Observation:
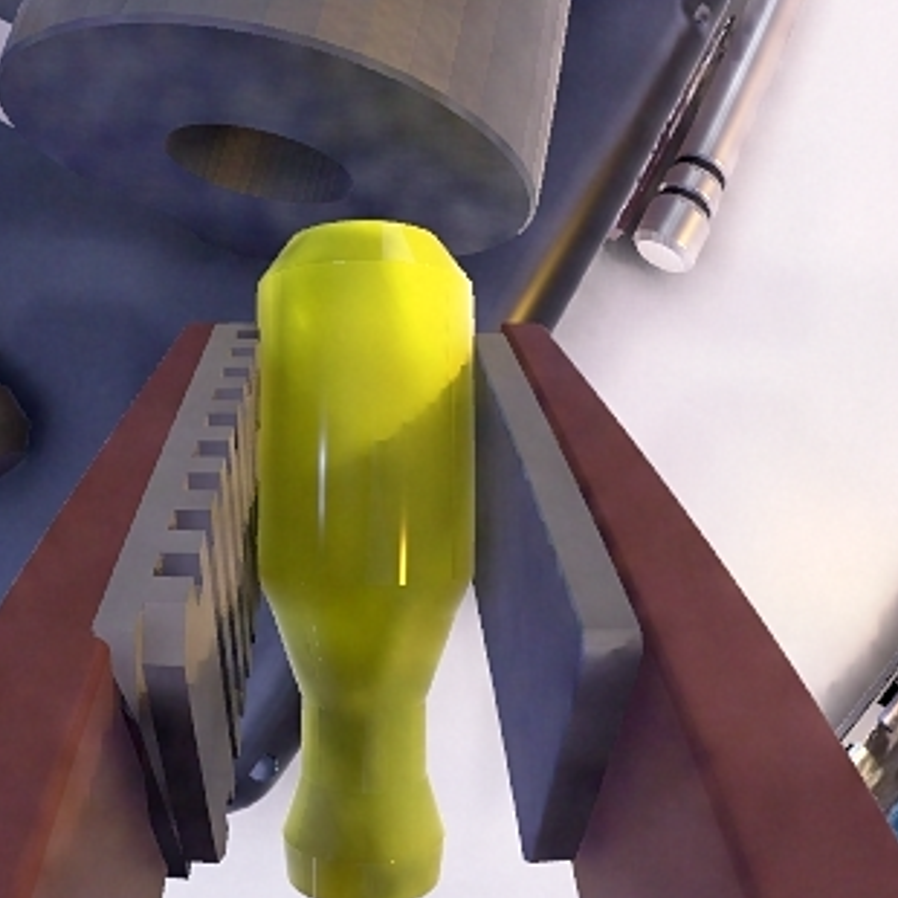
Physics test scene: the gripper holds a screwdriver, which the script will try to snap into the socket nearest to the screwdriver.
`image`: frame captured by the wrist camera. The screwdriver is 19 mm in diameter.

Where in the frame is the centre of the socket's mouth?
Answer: (258, 166)
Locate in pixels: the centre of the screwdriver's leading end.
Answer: (363, 241)
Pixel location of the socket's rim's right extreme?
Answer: (353, 190)
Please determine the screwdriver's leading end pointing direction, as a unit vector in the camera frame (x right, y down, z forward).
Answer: [0.00, -1.00, 0.04]
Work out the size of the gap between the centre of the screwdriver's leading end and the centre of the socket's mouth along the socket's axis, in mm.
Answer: 9.6
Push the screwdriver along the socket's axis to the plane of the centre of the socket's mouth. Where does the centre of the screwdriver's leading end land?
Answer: (386, 146)
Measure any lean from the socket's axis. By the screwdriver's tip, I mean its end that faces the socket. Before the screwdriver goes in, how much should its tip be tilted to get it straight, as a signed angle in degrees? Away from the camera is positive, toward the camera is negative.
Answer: -2.2°
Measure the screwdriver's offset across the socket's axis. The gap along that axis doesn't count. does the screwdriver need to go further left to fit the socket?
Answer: yes
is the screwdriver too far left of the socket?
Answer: no
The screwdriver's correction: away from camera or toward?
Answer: Away from the camera.
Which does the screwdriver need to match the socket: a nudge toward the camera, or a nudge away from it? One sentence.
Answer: It needs a nudge away from the camera.
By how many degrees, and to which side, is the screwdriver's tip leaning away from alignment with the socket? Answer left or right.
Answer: 13.3 degrees, left
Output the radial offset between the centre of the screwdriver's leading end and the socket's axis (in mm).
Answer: 18.2
